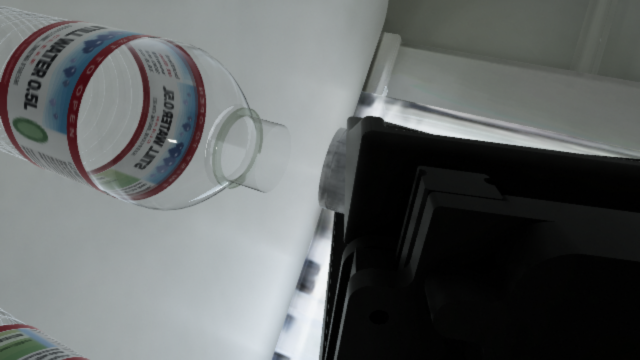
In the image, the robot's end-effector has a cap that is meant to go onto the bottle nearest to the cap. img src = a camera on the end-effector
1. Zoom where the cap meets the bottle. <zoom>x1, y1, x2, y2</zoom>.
<zoom>190, 40, 400, 250</zoom>
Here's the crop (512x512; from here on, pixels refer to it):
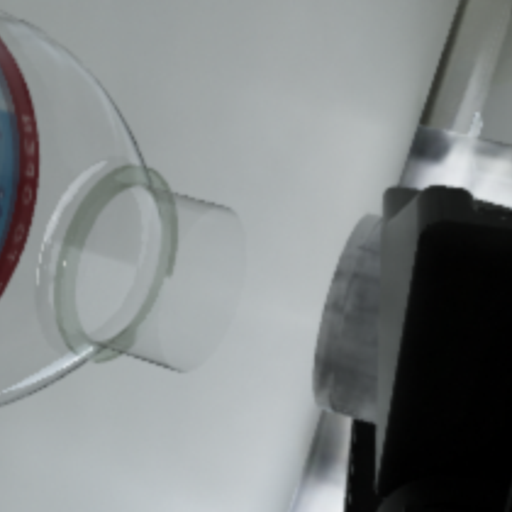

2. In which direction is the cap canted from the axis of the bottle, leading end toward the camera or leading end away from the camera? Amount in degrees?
5° toward

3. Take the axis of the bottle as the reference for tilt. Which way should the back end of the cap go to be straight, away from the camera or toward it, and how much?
Toward the camera, 5 degrees.

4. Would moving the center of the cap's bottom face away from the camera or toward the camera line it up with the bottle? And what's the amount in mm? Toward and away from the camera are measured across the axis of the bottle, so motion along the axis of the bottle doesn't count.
5.8 mm toward

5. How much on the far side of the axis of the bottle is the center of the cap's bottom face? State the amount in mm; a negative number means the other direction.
+5.8
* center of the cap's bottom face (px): (347, 312)
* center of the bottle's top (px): (126, 266)
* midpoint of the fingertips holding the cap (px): (414, 286)
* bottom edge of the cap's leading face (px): (322, 409)
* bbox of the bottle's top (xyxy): [62, 166, 179, 363]
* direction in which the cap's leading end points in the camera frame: [-0.94, -0.25, 0.24]
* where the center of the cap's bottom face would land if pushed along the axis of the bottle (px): (150, 254)
